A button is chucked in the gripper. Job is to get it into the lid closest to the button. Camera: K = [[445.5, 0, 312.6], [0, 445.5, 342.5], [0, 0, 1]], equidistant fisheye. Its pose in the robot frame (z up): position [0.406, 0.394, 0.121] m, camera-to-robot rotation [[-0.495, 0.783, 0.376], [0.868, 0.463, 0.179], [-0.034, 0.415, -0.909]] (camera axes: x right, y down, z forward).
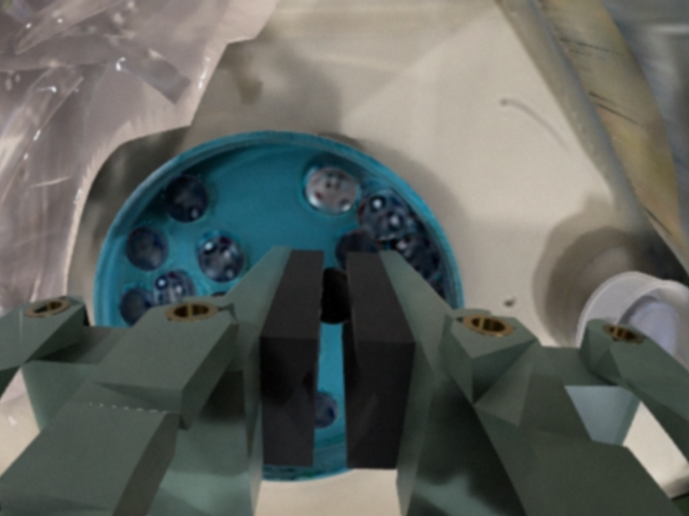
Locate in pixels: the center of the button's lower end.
(333, 295)

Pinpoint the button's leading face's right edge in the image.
(360, 300)

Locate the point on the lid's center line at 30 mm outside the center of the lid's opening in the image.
(252, 394)

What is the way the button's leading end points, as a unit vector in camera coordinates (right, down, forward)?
[0.03, -0.24, 0.97]

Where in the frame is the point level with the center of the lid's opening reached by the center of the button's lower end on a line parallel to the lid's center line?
(332, 290)

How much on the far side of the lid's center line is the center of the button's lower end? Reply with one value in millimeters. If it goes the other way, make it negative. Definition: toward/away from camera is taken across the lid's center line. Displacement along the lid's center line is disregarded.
-14.6

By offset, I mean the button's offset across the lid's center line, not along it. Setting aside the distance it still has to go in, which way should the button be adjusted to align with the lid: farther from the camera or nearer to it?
Farther

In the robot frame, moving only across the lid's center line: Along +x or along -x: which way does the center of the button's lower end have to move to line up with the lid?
+x

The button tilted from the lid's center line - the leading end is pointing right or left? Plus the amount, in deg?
right, 2°

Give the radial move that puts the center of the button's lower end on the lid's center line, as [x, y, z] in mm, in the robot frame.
[18.5, -7.9, 0.0]

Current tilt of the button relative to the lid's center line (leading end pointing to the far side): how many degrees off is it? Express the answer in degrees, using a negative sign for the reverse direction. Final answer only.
11

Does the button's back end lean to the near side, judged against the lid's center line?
yes

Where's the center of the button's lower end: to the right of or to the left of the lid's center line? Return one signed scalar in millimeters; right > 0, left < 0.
13.8

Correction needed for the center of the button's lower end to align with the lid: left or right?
left

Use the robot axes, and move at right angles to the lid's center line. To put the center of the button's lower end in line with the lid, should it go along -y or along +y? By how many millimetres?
-y, 7.9 mm
